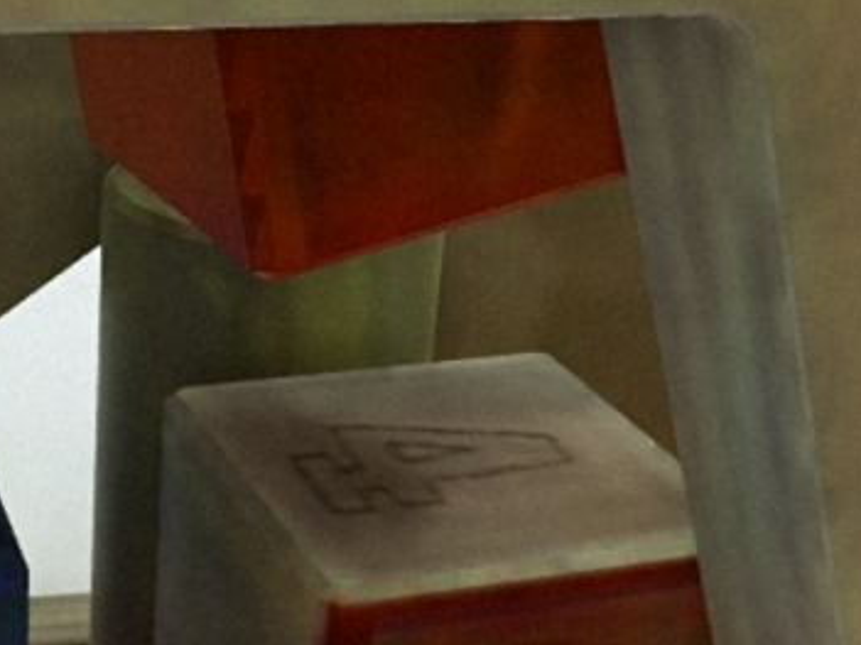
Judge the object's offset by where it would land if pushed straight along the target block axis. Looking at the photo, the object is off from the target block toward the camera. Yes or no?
No

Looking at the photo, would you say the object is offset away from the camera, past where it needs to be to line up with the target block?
Yes

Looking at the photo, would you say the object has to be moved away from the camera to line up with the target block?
No

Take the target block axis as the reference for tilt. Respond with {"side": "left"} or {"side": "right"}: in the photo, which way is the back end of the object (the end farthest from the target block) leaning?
{"side": "left"}

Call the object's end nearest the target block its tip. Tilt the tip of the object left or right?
Left

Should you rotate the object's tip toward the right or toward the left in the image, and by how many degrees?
Toward the left, 11°

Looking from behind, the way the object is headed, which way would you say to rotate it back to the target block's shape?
Clockwise.

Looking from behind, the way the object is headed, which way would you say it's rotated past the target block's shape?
Counterclockwise.

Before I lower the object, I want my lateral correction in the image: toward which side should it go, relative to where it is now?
The right.

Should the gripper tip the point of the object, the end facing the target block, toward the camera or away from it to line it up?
Toward the camera

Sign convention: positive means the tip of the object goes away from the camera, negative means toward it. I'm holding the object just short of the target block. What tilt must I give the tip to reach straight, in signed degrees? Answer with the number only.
-4

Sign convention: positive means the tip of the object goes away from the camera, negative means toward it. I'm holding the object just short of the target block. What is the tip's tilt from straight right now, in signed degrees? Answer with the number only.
4
